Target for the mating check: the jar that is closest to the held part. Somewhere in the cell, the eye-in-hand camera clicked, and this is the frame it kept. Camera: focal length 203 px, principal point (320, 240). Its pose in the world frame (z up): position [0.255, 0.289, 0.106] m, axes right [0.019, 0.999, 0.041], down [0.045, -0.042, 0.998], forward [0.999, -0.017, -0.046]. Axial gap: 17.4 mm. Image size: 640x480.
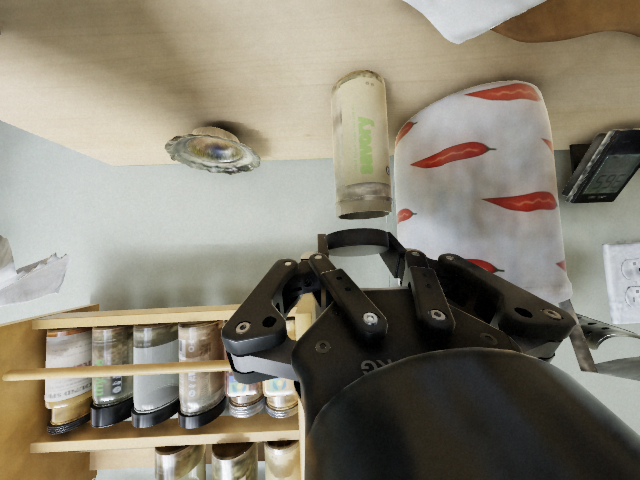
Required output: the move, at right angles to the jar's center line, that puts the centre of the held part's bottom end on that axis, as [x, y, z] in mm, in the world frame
[2.1, 8.0, 0.0]
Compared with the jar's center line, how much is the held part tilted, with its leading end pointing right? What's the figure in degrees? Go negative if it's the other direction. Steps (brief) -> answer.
Leading end at (355, 237)
10 mm back along its center line: (355, 249)
If it were straight, that would be at (355, 249)
The difference has a component of 0.3 px right
At about 1.28 px/mm, that's 0.3 / 1.28 = 0.2 mm
Its rear end leans asin(0.2 / 10) = 1° that way, so its leading end points left
=> -1
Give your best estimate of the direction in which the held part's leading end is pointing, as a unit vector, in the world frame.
[0.20, 0.01, -0.98]
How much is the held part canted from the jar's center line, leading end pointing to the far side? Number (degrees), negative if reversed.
11
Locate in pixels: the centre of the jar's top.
(363, 215)
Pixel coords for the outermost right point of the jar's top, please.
(391, 213)
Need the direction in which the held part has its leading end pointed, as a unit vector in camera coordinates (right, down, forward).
[-0.03, -0.97, 0.24]
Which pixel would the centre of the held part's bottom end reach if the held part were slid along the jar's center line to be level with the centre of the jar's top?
(353, 215)
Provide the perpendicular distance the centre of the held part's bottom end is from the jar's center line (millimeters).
8.3
